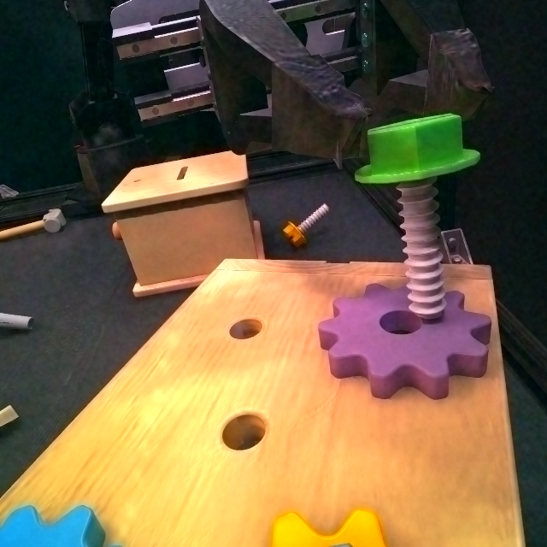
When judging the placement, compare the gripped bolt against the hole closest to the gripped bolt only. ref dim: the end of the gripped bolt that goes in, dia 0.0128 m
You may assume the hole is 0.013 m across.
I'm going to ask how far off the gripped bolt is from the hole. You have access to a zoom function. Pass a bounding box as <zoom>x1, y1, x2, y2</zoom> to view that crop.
<zoom>310, 180, 490, 360</zoom>
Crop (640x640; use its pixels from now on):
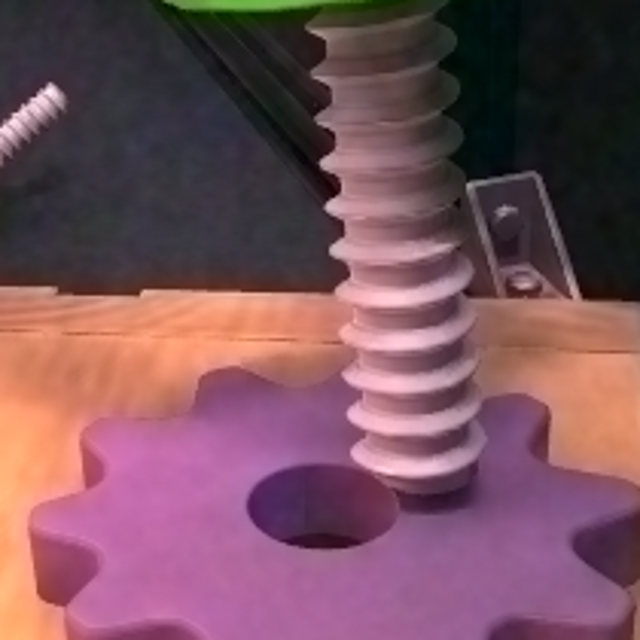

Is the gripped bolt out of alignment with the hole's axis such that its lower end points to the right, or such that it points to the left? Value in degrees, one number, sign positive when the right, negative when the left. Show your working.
Lower end at [415, 469]
30 mm back along its center line: [386, 156]
If it were straight, that would be at [417, 169]
The difference has a component of 30.4 px to the left
At about 12.63 px/mm, that's 30.4 / 12.63 = 2.4 mm
Its tail end leans asin(2.4 / 30) = 5° that way, so its lower end points to the right
=> 5

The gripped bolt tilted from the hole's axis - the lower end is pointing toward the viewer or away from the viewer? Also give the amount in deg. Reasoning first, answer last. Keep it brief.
If it were straight, the gripped bolt would be seen about 55° from end-on
It's seen about 62° from end-on
Its tail end leans 62 - 55 = 7° away from the viewer, so its lower end points toward the viewer
=> 7 deg toward

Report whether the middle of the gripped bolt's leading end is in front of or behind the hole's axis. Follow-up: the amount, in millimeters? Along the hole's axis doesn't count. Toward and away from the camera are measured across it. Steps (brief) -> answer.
Lower end at [415, 469], hole at [322, 504]
Gap along the axis ≈ 1.4 mm
Pushed straight in, it lands at [415, 481]
Its miss has a component of 25.0 px away from the viewer
Scale that way ≈ 6.33 px/mm
Offset = 25.0 / 6.33 = 3.9 mm
=> 3.9 mm behind
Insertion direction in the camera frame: [0.16, 0.87, 0.47]
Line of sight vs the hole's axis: 54 deg
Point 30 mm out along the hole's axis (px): [314, 208]
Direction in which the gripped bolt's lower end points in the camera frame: [0.20, 0.92, 0.34]
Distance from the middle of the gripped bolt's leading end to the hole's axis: 9.0 mm
